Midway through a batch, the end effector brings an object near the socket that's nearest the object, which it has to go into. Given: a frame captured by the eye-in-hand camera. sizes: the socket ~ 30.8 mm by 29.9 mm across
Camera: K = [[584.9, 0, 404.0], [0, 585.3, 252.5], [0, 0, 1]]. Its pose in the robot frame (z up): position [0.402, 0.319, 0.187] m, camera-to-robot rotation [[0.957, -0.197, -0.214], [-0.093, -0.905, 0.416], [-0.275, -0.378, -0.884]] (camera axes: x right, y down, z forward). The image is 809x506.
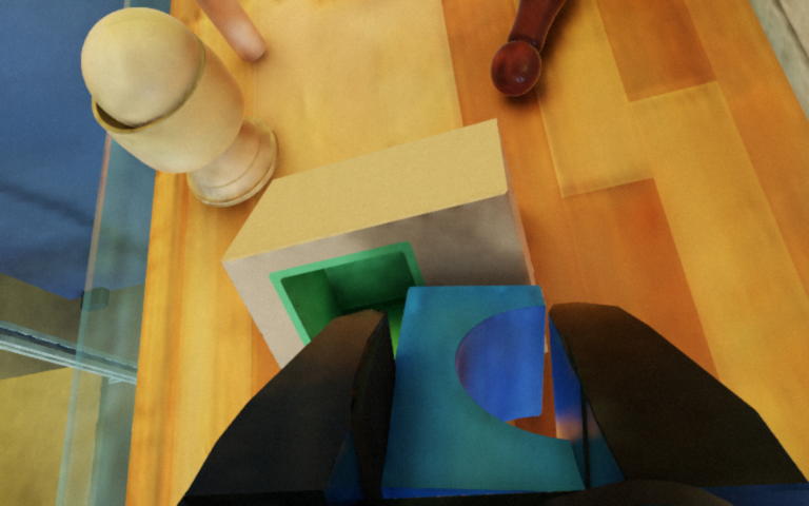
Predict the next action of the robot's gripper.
Swing the object's tail end 8° away from the camera, pivoting on its leading end. Twist it 14° counterclockwise, as seen from its tail end. Shift the object 27.4 mm left. Then guide it straight in.

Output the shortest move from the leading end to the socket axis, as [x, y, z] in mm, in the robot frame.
[-25.6, 5.6, 8.0]

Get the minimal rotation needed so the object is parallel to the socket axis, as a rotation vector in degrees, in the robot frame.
[8, -1, -1]

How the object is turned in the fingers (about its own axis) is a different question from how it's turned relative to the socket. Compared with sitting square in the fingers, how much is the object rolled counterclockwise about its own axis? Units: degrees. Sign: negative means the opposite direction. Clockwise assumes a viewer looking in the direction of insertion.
-5

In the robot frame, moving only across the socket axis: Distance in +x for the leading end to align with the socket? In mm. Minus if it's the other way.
-25.6

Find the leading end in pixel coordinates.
(474, 339)

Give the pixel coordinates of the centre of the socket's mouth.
(361, 315)

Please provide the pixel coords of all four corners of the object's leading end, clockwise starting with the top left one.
(407, 285), (541, 283), (537, 390), (414, 389)

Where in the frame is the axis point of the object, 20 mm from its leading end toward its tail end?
(476, 391)

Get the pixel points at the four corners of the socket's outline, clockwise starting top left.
(278, 278), (402, 250), (439, 349), (325, 370)

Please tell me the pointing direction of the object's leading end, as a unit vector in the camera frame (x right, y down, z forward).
[0.09, -0.40, 0.91]

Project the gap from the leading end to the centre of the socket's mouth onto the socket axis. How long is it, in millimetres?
4.2 mm

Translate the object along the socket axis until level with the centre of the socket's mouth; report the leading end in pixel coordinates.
(474, 328)
